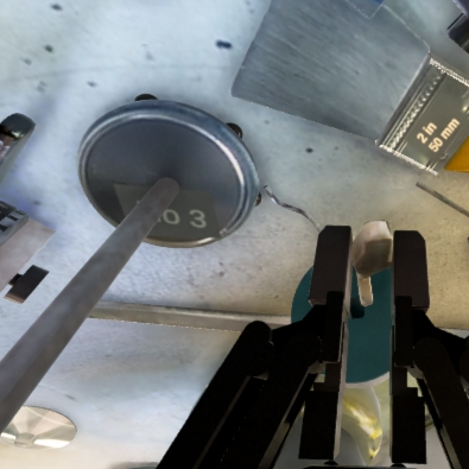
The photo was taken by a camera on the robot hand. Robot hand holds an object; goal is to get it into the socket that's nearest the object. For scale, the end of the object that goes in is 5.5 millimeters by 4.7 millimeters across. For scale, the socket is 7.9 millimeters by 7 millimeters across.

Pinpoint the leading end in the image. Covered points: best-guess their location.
(366, 298)

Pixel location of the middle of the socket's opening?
(355, 307)

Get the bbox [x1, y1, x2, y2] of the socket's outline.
[345, 296, 364, 319]

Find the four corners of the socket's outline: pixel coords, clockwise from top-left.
(345, 298), (363, 296), (364, 317), (347, 319)

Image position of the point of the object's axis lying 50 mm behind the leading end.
(361, 255)

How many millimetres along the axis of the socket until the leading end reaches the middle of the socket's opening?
Unclear when looking along the axis: roughly 1 to 18 mm. A look from the side would help.

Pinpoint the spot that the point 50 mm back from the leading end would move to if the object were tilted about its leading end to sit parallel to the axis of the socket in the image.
(360, 253)

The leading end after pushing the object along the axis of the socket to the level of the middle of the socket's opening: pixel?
(366, 301)

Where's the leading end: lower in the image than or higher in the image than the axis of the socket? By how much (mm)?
Higher, 2.6 mm

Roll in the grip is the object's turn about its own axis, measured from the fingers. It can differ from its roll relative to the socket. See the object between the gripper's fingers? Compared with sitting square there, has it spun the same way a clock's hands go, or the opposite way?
It has spun the opposite way to a clock's hands, by 15°.

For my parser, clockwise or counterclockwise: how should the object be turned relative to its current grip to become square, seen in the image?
clockwise

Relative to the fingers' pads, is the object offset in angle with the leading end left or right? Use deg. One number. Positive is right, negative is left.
3
